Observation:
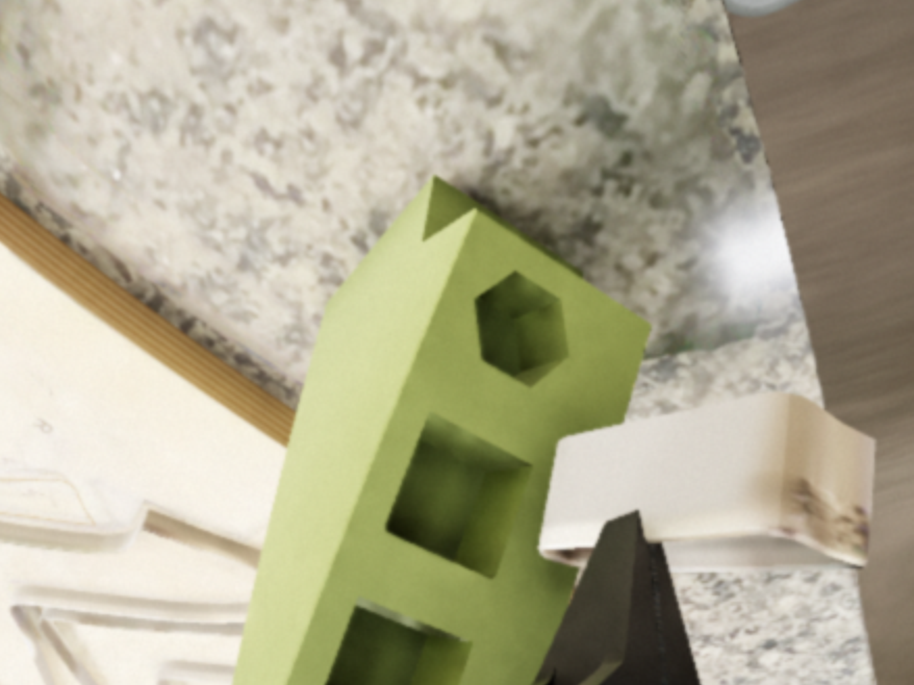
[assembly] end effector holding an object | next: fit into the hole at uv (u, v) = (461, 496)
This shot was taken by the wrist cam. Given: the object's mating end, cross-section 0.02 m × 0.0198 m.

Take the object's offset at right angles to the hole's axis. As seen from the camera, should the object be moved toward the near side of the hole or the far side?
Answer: near
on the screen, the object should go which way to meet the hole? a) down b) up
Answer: b
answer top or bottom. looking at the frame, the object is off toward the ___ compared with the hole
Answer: bottom
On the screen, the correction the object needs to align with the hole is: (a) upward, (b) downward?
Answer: (a) upward
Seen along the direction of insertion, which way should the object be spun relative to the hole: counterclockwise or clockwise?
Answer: It should be spun clockwise.
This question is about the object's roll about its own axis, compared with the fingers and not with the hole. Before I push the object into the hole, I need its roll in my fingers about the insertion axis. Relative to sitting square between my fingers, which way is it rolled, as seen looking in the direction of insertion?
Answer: Counterclockwise
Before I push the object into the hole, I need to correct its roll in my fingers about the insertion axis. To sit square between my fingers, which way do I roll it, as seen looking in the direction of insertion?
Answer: Clockwise
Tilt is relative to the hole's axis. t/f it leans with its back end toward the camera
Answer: false
